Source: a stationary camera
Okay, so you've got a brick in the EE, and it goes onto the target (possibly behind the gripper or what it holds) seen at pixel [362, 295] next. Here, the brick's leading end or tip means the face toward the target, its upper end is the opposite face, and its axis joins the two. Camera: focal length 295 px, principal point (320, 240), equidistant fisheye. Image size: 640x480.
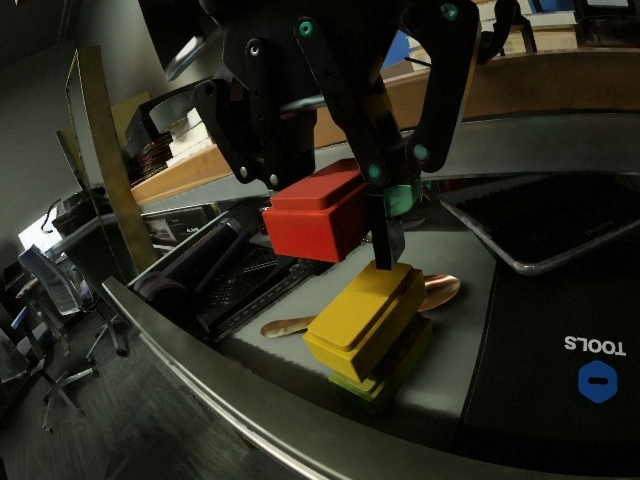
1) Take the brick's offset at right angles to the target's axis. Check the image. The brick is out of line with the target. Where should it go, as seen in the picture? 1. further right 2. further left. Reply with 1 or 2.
2
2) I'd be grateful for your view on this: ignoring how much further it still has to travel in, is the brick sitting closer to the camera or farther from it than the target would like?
farther
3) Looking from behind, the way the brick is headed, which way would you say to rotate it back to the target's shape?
Clockwise.
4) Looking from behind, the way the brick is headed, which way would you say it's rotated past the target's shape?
Counterclockwise.
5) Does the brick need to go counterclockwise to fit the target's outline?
No
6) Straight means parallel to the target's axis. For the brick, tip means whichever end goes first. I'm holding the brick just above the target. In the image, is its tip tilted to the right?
No
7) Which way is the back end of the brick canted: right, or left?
It's canted right.
